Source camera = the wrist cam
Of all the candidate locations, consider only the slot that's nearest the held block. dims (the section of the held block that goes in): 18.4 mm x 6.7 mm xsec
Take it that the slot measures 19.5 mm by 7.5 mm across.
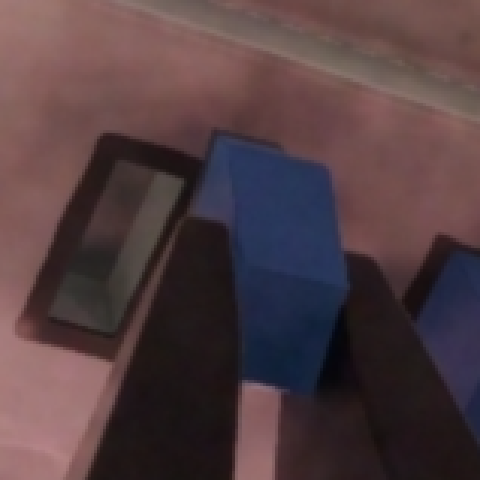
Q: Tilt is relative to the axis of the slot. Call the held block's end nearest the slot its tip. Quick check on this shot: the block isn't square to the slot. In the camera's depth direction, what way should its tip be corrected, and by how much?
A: Toward the camera, 11°
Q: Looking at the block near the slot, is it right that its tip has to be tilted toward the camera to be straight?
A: Yes
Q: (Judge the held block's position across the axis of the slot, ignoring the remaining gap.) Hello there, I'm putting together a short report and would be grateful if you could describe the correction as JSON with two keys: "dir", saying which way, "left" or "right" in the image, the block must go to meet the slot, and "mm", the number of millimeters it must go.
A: {"dir": "left", "mm": 10}
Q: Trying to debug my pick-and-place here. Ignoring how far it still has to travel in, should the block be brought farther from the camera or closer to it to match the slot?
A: Farther
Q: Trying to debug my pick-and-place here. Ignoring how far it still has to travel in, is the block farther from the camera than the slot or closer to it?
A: Closer
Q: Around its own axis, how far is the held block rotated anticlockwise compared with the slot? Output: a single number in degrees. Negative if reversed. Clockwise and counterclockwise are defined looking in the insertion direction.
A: 5
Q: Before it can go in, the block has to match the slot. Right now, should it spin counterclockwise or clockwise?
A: clockwise
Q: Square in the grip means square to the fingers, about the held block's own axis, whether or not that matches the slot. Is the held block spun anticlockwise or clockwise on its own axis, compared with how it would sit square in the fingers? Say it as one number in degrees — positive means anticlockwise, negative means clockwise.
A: -1
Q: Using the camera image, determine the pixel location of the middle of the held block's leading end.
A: x=219, y=226
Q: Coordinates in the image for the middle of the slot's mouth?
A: x=115, y=251
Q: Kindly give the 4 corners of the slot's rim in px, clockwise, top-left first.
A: x=117, y=157, x=189, y=180, x=114, y=340, x=44, y=320
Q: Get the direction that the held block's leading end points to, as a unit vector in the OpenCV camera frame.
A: [-0.11, -0.24, 0.96]
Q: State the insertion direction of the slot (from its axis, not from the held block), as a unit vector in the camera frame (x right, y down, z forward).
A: [-0.06, -0.43, 0.90]
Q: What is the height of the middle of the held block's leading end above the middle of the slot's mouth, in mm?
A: 4
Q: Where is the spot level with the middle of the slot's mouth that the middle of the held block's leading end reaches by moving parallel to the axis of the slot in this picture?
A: x=213, y=203
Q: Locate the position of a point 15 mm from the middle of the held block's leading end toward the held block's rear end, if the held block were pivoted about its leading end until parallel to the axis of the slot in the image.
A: x=241, y=314
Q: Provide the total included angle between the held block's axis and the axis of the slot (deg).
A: 12
